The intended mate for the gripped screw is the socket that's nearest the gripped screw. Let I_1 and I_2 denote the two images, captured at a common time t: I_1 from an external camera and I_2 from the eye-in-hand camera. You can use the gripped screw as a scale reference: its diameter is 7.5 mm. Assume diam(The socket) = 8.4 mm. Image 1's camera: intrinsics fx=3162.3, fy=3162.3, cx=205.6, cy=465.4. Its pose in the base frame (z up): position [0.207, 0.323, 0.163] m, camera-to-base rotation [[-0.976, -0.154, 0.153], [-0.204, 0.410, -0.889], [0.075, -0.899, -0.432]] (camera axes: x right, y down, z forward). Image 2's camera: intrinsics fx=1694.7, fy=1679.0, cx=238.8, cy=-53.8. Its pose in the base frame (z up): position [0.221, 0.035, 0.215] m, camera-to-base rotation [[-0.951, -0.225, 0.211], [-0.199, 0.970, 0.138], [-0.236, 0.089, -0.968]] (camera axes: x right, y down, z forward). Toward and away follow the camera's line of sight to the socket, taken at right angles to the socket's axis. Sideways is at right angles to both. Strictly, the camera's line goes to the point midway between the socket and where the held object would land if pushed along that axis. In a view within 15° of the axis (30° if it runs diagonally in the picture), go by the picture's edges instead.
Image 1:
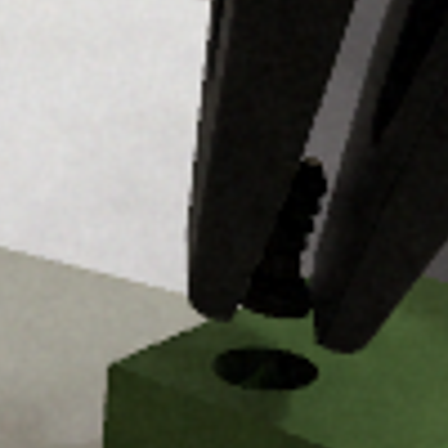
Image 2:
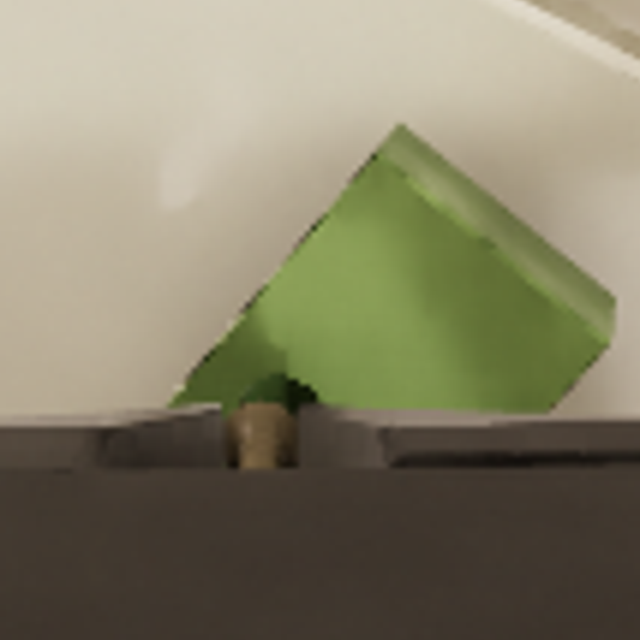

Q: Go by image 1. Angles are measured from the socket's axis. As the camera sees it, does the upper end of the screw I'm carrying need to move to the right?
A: No
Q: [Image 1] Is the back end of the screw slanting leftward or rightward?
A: It slants rightward.
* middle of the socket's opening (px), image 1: [265, 368]
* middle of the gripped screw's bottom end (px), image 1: [264, 296]
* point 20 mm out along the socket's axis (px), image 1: [287, 126]
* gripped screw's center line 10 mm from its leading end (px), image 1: [304, 184]
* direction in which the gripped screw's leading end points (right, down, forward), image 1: [-0.30, 0.83, 0.48]
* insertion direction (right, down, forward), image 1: [-0.07, 0.90, 0.43]
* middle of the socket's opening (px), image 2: [281, 418]
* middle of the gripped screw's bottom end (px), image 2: [261, 439]
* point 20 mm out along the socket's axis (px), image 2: [229, 504]
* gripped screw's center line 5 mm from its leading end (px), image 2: [261, 464]
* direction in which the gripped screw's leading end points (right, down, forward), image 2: [0.01, -0.17, 0.99]
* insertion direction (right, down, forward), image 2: [0.24, -0.09, 0.97]
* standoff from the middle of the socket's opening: 6.0 mm
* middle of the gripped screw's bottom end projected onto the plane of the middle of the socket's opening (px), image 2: [275, 416]
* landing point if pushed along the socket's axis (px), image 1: [257, 367]
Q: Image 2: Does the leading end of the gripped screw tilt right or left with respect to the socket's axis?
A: left
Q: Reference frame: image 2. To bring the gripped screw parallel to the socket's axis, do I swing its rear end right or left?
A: left
